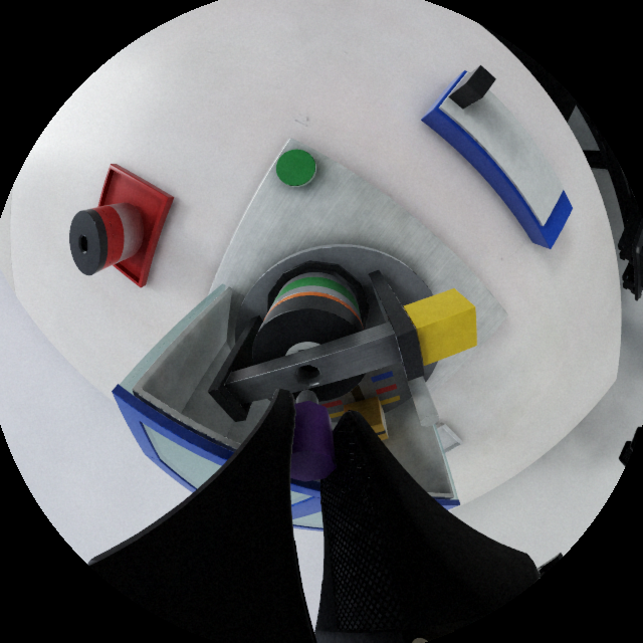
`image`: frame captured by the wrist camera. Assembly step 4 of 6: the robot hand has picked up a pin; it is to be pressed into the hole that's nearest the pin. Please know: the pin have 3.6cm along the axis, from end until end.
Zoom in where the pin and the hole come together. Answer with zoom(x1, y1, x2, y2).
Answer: zoom(250, 320, 380, 450)
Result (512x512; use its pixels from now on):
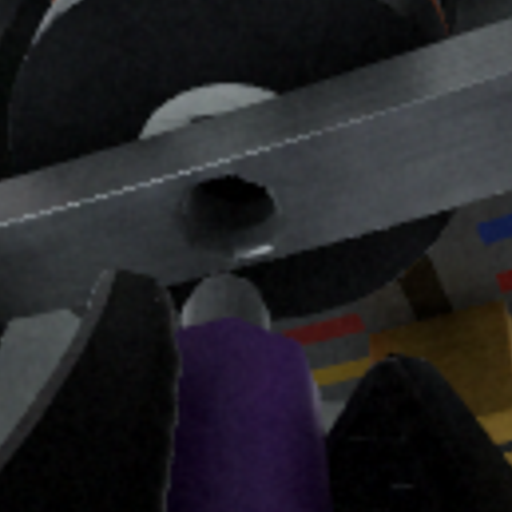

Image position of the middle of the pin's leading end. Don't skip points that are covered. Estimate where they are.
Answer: (225, 294)

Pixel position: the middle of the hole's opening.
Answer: (230, 218)

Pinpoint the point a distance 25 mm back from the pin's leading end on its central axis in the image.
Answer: (224, 474)

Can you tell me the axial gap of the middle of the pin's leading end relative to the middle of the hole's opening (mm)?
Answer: 3.8 mm

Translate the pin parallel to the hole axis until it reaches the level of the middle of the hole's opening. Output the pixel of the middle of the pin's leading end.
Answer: (229, 268)

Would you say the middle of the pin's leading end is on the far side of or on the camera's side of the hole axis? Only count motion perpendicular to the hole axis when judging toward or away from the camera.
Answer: Far side

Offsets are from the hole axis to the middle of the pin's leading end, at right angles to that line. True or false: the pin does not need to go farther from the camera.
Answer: True

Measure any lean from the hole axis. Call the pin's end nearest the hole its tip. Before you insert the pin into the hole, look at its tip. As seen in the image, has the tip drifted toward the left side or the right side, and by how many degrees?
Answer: The left side, 4 degrees

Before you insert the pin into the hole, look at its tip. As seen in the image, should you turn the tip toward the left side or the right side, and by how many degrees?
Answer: The right side, 4 degrees

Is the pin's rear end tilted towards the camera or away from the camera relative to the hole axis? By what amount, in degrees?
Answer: Towards, 10°
